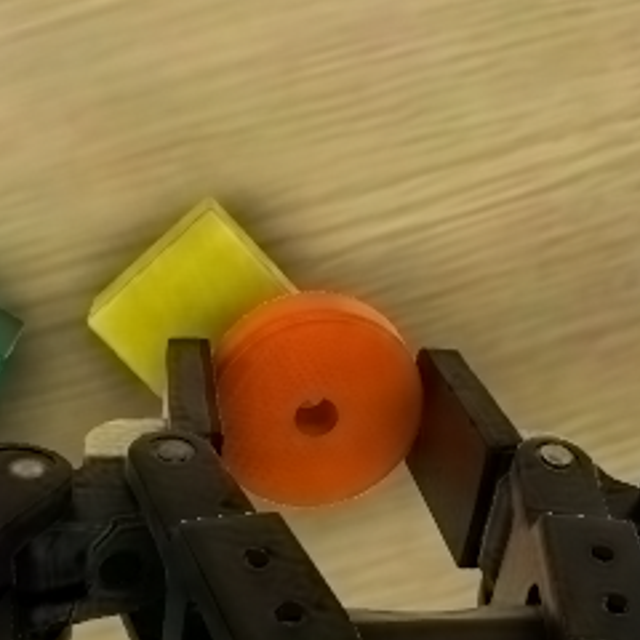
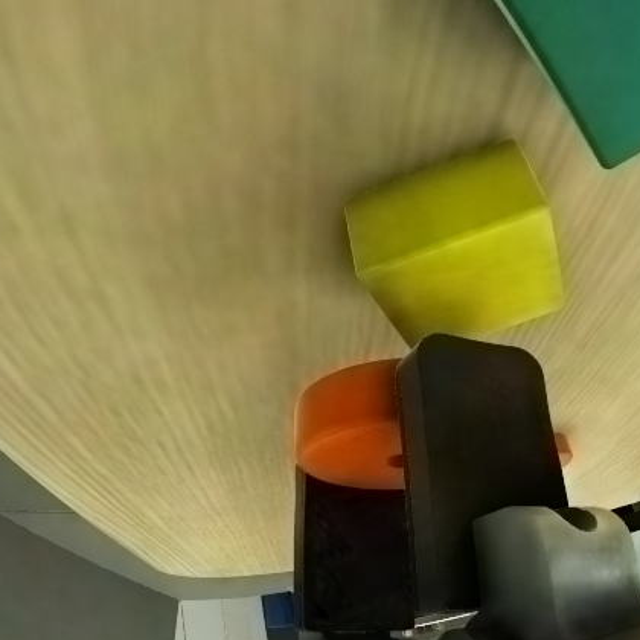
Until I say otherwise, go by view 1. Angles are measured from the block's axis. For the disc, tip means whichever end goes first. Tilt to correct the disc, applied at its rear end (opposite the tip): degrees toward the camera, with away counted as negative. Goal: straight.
7.5°

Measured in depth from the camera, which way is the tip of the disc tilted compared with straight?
Toward the camera

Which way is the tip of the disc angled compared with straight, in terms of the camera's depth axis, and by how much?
Toward the camera, 7.5°

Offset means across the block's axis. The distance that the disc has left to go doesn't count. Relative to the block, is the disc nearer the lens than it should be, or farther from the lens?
Farther

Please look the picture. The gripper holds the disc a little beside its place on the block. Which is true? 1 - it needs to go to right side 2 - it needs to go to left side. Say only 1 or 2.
2

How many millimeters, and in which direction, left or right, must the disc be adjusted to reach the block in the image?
15.7 mm, left

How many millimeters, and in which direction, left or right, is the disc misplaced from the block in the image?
15.7 mm, right
